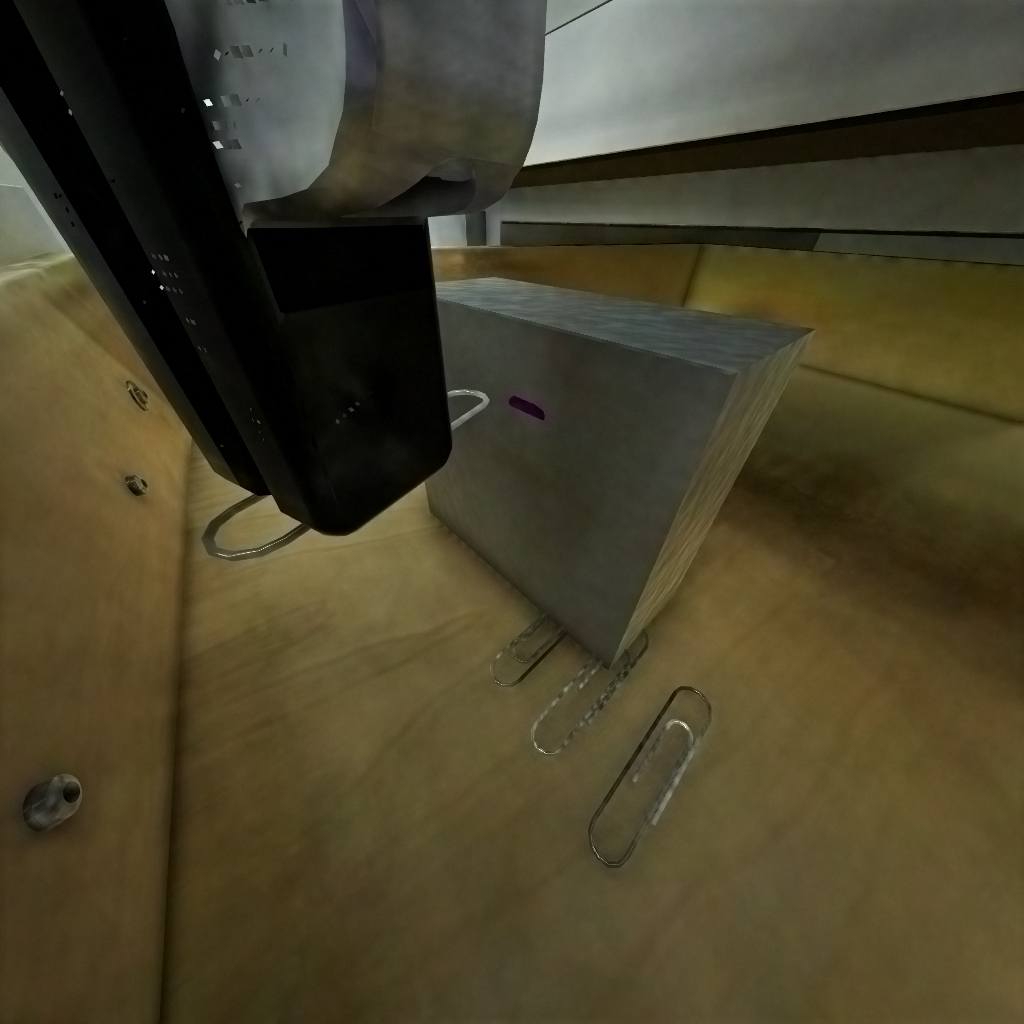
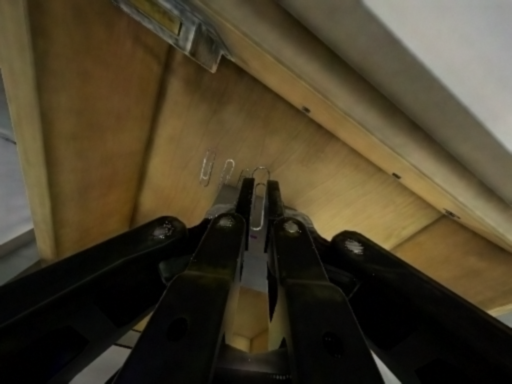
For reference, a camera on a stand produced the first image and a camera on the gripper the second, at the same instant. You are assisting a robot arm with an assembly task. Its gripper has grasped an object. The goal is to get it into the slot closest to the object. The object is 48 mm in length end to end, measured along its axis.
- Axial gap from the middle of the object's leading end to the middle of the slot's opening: 14 mm
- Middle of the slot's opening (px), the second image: (250, 236)
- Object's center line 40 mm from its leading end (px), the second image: (260, 179)
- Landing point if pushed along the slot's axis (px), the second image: (248, 242)
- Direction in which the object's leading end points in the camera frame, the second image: [-0.08, 0.88, 0.48]
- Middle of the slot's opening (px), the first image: (526, 406)
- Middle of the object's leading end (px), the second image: (255, 229)
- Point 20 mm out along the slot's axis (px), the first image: (454, 433)
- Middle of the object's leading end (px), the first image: (477, 392)

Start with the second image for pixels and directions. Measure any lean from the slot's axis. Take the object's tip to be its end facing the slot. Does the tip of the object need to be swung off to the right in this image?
No.

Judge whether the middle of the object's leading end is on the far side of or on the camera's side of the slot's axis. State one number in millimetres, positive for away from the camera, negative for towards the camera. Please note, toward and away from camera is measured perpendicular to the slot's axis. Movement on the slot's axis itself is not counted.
-7

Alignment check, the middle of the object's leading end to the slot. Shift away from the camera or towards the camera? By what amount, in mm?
Away, 7 mm
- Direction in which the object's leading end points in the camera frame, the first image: [0.50, -0.57, 0.66]
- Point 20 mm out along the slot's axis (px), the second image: (259, 218)
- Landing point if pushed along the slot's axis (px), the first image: (530, 375)
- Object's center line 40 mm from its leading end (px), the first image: (281, 508)

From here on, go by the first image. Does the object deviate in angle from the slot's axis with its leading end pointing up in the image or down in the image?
Up

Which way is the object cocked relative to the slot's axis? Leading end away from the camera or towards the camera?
Away
